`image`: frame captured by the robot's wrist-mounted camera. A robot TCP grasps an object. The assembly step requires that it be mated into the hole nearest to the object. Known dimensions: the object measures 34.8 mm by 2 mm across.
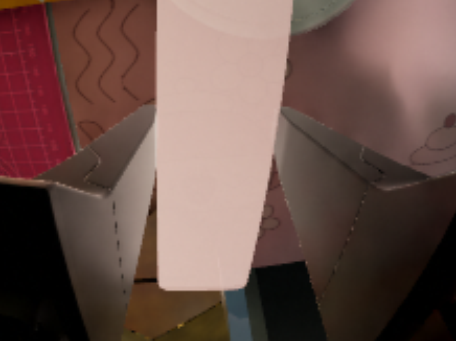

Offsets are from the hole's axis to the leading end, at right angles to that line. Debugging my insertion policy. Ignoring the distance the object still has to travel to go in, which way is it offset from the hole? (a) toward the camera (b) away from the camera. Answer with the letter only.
a
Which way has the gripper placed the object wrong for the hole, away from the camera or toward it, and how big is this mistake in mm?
Toward the camera, 14 mm.
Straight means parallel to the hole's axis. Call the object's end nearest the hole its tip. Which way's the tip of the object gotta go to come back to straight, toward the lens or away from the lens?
Toward
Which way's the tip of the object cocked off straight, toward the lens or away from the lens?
Away
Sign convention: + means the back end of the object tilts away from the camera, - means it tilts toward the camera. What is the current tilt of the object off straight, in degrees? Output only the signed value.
-3.7
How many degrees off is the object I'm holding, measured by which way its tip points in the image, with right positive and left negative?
-10.7°
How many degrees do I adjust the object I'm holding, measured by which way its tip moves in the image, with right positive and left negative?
10.7°
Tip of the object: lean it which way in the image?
Right
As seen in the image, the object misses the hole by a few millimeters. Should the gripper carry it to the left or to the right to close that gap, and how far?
To the left, 17 mm
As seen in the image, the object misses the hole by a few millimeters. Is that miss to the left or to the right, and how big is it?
To the right, 17 mm
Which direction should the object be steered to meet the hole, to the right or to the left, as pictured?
It should be steered to the left.
